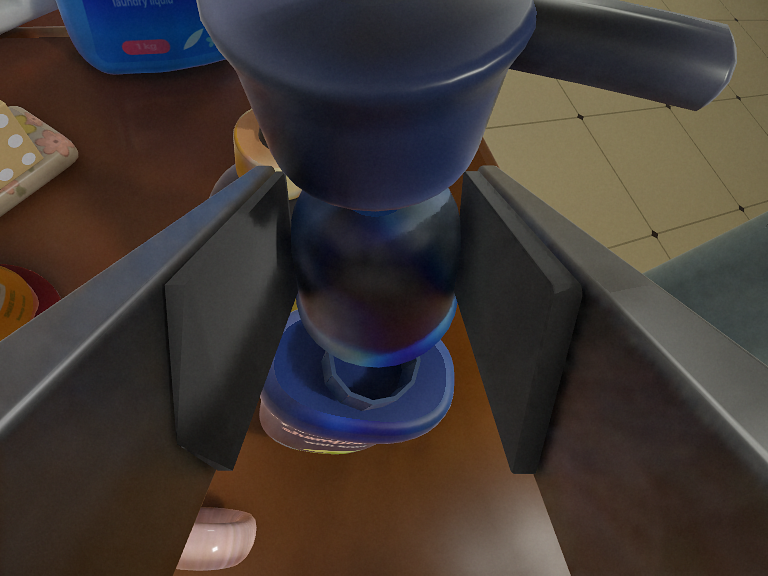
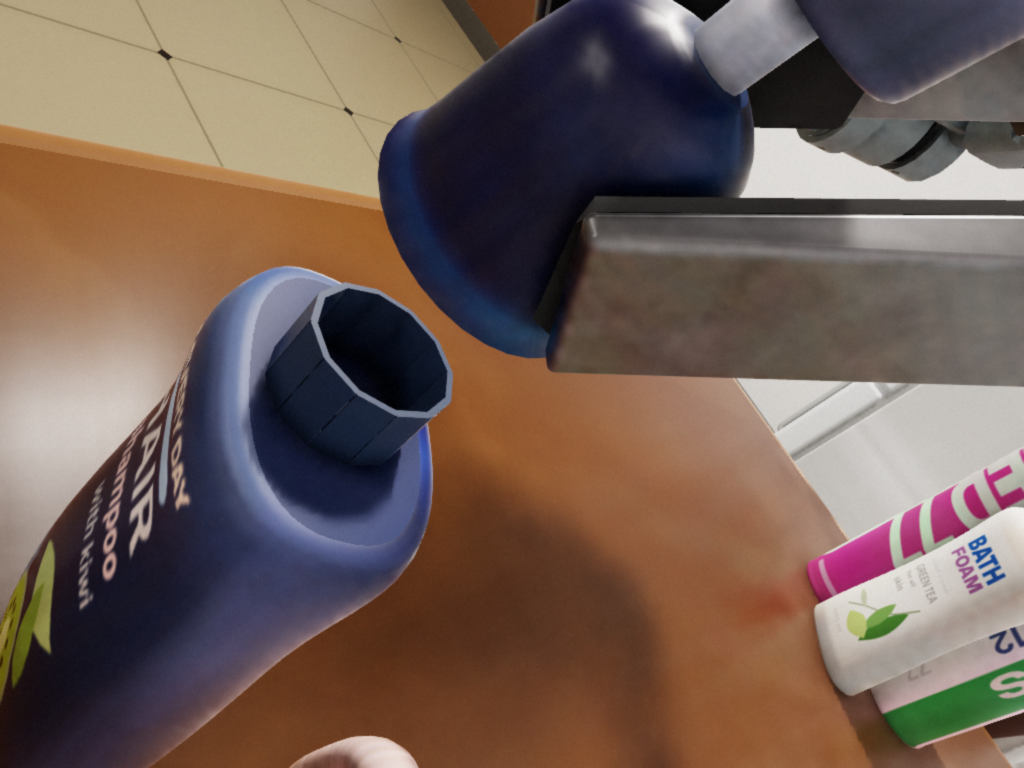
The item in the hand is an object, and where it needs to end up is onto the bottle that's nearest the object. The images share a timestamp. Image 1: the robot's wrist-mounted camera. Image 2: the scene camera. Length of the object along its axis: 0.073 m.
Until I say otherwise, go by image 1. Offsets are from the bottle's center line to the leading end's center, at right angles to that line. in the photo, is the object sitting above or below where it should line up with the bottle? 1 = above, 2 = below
1
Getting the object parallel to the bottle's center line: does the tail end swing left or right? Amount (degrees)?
right, 15°
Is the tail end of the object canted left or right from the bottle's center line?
left
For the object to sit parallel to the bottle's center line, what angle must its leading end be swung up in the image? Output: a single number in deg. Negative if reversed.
2
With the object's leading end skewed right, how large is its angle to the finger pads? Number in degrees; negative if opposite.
0
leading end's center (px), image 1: x=377, y=287
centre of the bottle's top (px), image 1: x=375, y=355
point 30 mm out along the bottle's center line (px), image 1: x=403, y=328
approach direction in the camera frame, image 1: [-0.27, 0.39, 0.88]
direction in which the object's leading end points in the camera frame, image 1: [-0.01, 0.43, 0.90]
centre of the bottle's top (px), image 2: x=386, y=348
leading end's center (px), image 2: x=496, y=230
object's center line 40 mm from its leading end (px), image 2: x=721, y=58
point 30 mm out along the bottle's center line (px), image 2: x=485, y=243
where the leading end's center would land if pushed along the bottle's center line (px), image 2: x=358, y=377
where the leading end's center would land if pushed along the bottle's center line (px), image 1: x=348, y=331
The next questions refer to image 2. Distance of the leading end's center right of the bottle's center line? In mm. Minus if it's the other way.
-0.1
